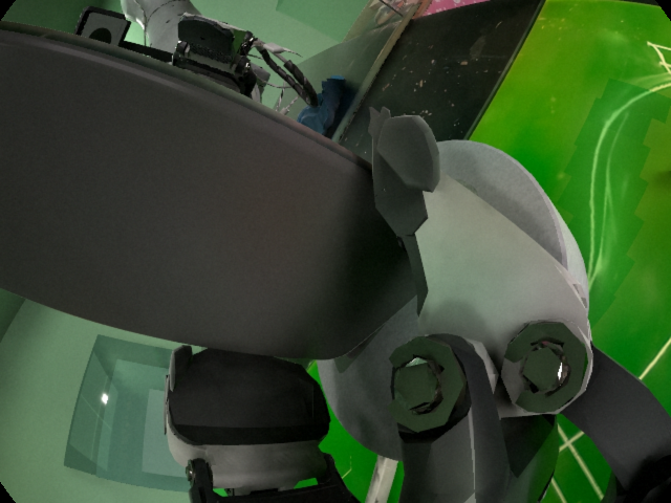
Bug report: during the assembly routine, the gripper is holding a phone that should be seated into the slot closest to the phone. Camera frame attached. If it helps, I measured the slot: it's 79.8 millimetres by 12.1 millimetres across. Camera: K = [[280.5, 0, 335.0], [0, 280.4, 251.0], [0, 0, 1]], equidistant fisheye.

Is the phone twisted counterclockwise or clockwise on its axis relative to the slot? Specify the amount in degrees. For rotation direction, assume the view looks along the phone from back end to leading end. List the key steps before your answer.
Across its leading end, its midline runs from (344, 346) to (456, 243)
Matched to the slot, that would run from (347, 356) to (448, 234)
So it's rolled about 9° clockwise
Final answer: 9° clockwise

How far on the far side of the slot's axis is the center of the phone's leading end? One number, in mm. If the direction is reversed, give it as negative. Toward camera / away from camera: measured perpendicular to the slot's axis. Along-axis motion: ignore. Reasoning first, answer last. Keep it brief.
Leading end at (394, 303), slot at (395, 289)
Gap along the axis ≈ 1.9 mm
Pushed straight in, it lands at (397, 304)
Its miss has a component of 6.2 px towards the camera
Scale that way ≈ 1.69 px/mm
Offset = 6.2 / 1.69 = 3.7 mm
Final answer: -3.7

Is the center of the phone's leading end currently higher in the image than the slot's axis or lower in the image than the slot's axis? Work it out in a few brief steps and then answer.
Leading end at (394, 303), slot at (395, 289)
Gap along the axis ≈ 1.9 mm
Pushed straight in, it lands at (397, 304)
Its miss has a component of 13.4 px down in the image
Scale that way ≈ 2.54 px/mm
Offset = 13.4 / 2.54 = 5.3 mm
Final answer: lower

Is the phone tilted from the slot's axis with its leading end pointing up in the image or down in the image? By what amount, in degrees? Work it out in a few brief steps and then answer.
Leading end at (394, 303)
50 mm back along its center line: (275, 274)
If it were straight, that would be at (270, 270)
The difference has a component of 2.0 px down in the image
At about 3.45 px/mm, that's 2.0 / 3.45 = 0.6 mm
Its back end leans asin(0.6 / 50) = 1° that way, so its leading end points up in the image
Final answer: 1° up

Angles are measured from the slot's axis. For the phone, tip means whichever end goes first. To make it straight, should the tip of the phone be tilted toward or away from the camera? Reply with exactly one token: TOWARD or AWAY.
TOWARD

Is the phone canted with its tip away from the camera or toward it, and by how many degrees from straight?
Tip away from the camera, 6°
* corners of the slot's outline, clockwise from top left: (444, 199), (463, 213), (349, 362), (342, 342)
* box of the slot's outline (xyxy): [342, 199, 463, 362]
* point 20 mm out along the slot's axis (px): (355, 277)
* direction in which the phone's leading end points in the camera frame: [0.79, 0.27, 0.56]
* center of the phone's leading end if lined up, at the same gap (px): (391, 288)
